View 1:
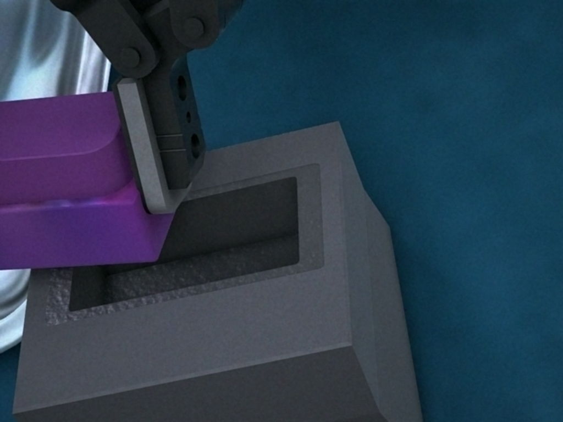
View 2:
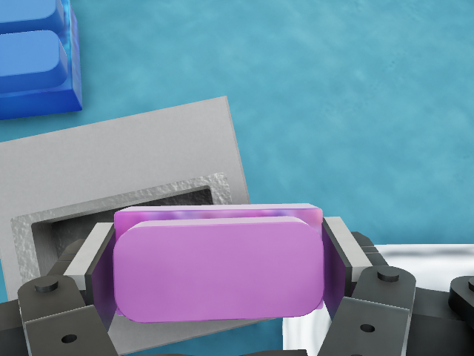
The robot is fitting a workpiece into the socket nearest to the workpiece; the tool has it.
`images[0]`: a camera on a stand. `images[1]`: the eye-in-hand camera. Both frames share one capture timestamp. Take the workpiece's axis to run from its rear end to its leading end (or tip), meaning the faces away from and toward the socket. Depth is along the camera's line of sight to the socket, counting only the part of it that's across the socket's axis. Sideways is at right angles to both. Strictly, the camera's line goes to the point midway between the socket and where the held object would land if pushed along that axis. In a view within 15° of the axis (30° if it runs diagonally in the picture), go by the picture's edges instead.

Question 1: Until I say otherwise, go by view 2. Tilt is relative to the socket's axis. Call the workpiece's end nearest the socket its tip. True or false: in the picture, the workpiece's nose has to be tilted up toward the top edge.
False
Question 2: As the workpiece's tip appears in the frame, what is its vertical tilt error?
Tip tilted up
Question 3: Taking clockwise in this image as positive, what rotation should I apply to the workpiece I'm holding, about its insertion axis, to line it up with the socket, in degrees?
-11.5°
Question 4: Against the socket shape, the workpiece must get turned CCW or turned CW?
CCW
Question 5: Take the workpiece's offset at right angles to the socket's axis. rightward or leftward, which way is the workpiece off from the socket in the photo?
rightward
